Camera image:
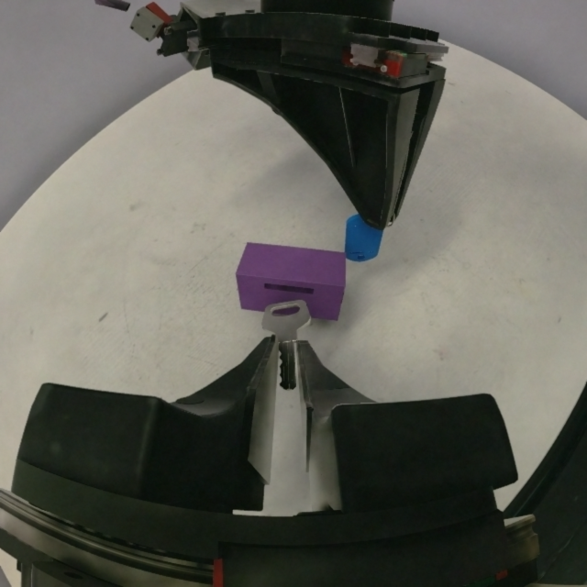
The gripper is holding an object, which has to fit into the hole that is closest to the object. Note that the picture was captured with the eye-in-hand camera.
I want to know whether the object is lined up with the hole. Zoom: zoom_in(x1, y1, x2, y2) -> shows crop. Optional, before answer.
zoom_in(180, 260, 360, 440)
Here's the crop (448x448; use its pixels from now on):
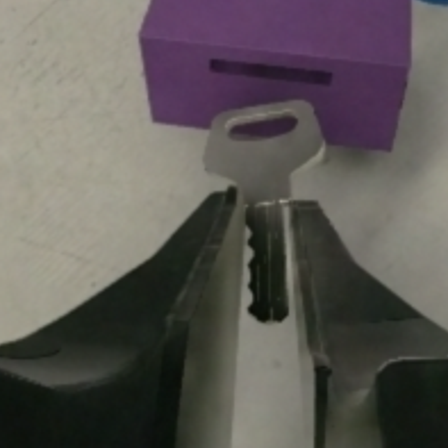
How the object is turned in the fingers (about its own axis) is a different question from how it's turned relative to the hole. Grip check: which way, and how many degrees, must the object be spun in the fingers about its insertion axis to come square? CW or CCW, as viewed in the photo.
CW 9.5°
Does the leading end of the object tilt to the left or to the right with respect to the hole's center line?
left
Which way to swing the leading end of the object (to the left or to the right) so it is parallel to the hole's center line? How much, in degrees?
right, 9.2 degrees
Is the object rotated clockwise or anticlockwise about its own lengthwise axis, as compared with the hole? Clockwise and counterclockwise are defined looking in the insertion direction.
anticlockwise
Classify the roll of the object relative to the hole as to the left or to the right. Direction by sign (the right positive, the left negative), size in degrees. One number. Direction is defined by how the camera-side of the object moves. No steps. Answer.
-12.8
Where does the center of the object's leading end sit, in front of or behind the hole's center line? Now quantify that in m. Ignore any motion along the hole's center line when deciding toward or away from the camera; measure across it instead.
in front, 0.0020 m
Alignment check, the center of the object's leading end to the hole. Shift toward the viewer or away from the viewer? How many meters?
away, 0.0020 m
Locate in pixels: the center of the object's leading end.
(262, 107)
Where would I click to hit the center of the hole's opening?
(270, 72)
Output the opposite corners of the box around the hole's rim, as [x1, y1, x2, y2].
[209, 58, 332, 86]
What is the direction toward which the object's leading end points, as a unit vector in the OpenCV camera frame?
[-0.03, -0.74, 0.68]
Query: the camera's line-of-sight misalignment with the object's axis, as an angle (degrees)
49.1 degrees
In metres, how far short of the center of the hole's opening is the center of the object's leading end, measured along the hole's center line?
0.0124 m
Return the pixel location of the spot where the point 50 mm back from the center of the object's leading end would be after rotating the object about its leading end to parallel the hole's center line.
(221, 321)
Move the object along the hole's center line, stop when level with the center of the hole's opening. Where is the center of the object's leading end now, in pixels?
(270, 66)
